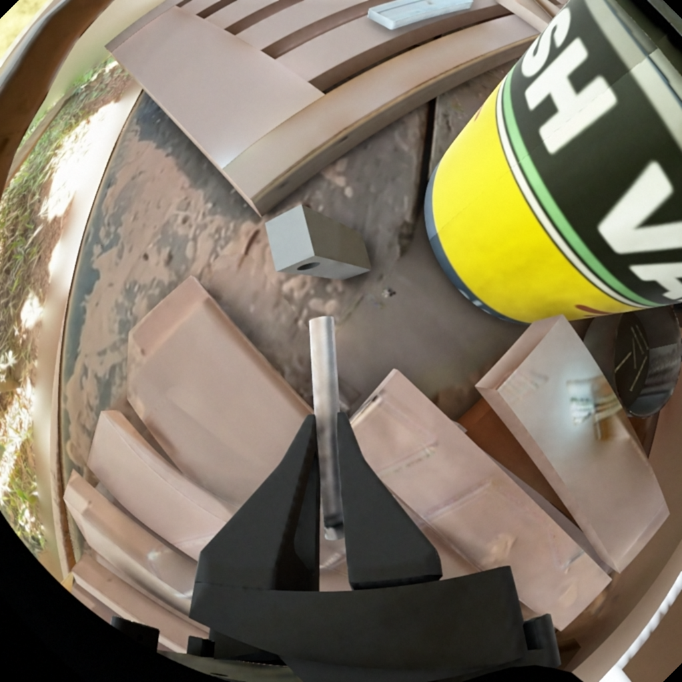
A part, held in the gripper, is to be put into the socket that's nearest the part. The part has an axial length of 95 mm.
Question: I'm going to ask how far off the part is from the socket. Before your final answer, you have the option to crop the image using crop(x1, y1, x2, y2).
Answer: crop(220, 190, 440, 410)
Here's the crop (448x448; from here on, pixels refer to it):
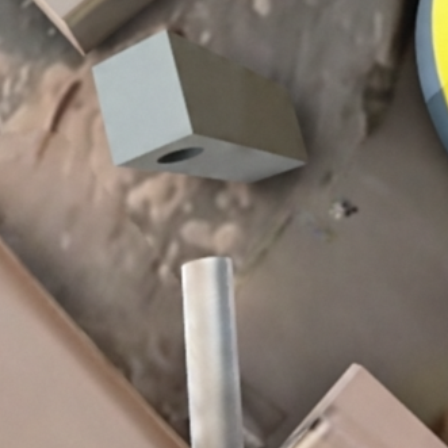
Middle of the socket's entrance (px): (180, 155)
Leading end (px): (207, 261)
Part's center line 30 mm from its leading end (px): (216, 402)
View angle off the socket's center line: 76 degrees
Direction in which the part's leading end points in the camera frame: [-0.07, -0.98, 0.20]

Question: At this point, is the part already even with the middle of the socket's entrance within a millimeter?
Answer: No
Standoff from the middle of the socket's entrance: 28 mm
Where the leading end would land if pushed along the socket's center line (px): (174, 135)

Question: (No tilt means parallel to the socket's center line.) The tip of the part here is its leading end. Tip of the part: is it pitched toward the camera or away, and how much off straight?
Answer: Away, 11°

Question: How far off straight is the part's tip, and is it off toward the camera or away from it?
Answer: 11°, away from the camera

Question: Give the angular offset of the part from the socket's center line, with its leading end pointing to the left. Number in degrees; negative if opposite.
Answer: -10

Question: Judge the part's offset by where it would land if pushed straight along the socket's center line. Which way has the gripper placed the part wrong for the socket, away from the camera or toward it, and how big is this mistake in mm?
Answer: Toward the camera, 19 mm.

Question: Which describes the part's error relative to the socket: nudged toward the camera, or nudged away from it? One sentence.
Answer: It's nudged toward the camera.
